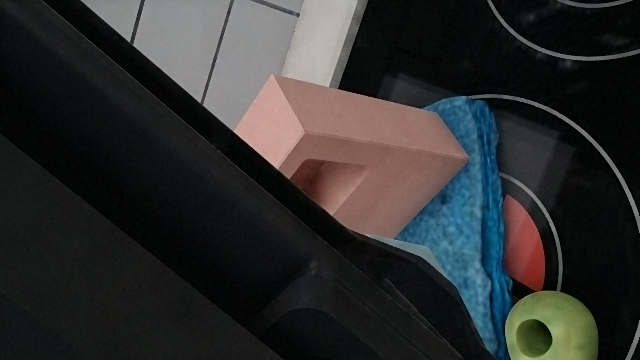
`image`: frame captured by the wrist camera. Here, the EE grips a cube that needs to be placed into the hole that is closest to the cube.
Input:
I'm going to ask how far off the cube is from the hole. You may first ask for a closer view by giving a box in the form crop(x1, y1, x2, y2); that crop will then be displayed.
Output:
crop(170, 40, 490, 360)
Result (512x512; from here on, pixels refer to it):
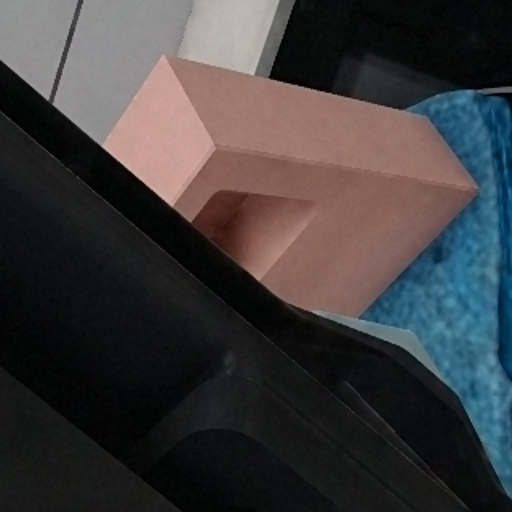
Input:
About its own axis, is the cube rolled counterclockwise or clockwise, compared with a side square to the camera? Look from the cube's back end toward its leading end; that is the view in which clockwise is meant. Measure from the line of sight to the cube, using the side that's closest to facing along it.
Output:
counterclockwise
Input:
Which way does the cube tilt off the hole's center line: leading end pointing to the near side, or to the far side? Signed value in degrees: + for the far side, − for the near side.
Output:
5
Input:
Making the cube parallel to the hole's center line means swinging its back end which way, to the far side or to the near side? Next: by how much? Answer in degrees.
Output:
5 degrees to the far side
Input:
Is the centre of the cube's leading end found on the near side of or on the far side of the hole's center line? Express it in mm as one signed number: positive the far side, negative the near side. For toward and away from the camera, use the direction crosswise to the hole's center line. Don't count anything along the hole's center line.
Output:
-11
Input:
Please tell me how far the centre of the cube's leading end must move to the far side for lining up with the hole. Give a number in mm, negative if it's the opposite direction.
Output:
11
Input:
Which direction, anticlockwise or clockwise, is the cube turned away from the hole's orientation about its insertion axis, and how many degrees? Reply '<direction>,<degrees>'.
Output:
clockwise,6
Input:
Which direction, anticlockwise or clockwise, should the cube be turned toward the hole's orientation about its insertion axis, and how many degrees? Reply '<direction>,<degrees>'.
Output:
anticlockwise,6
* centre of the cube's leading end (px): (312, 368)
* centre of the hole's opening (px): (231, 248)
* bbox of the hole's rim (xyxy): [135, 188, 326, 298]
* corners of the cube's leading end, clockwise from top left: (313, 302), (414, 326), (311, 424), (205, 412)
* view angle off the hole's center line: 59 degrees
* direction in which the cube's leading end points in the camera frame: [-0.37, -0.71, 0.60]
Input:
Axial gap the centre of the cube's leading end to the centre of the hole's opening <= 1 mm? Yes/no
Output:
no
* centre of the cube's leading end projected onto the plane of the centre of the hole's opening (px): (225, 210)
